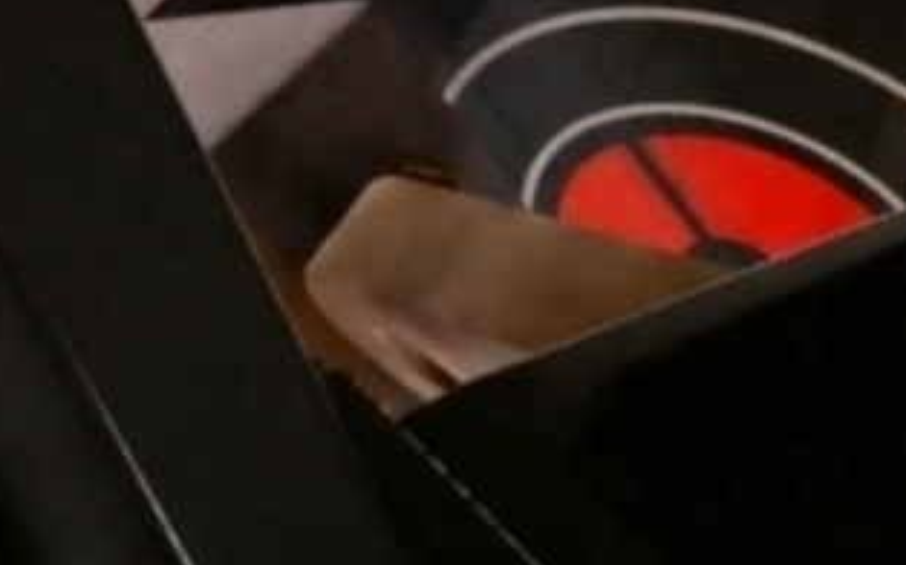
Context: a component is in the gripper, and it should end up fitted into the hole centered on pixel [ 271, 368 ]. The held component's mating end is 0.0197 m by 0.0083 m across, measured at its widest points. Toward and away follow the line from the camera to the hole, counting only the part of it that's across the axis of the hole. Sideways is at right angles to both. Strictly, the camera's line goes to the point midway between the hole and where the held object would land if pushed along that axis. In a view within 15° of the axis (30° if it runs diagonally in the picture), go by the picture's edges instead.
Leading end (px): (378, 287)
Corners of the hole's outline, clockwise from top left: (135, 312), (231, 221), (396, 418), (312, 513)
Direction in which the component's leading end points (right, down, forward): [-0.65, -0.01, 0.76]
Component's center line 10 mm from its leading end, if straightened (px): (448, 303)
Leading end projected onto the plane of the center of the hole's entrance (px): (339, 279)
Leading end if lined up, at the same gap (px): (308, 381)
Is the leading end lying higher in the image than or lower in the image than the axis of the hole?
Higher
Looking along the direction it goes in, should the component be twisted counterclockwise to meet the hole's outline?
No.
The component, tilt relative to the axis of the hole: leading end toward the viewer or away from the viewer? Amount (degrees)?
6 deg toward
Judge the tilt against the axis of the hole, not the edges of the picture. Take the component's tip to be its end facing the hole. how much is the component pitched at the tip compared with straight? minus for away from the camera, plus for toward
+6°
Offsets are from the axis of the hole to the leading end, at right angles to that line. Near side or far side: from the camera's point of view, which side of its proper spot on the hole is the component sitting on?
Far side
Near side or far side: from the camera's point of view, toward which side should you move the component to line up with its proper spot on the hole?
Near side
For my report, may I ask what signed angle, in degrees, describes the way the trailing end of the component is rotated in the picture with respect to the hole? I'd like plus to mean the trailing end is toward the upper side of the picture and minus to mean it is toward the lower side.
-3°
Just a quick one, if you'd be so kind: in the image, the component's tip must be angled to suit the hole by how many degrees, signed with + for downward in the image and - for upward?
+3°
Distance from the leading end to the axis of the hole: 7.9 mm
